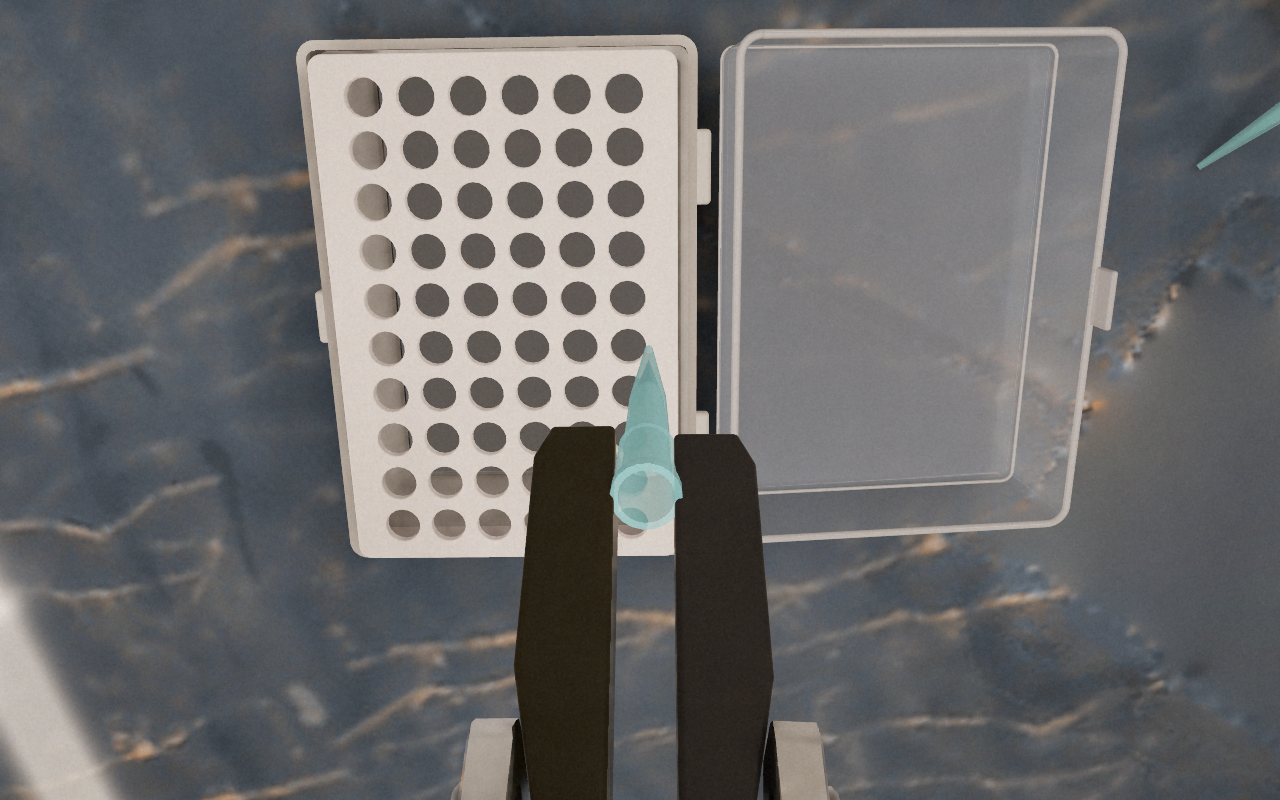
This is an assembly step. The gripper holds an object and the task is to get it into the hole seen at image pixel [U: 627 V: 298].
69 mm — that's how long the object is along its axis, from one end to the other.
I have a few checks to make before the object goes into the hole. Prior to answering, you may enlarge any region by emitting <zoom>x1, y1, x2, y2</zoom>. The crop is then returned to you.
<zoom>560, 250, 710, 400</zoom>
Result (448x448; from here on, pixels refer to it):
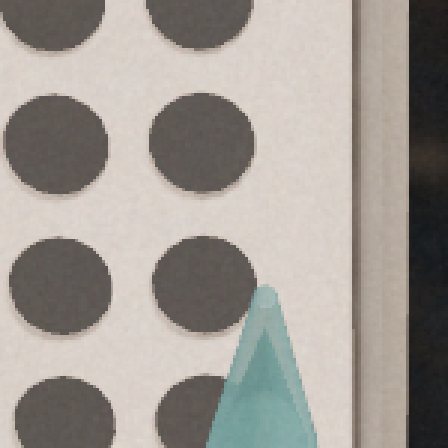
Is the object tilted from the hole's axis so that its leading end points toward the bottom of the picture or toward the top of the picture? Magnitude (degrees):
2° up
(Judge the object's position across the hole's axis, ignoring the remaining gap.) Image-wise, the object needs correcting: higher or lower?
Higher
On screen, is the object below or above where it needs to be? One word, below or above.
below
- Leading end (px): (265, 296)
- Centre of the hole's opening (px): (201, 146)
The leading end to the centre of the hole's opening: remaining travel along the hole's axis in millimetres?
Can't tell exactly from nearly end-on: probably 6 to 28 mm. A look from the side would help.
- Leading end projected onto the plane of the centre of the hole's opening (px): (265, 231)
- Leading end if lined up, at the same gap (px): (195, 203)
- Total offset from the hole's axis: 8 mm
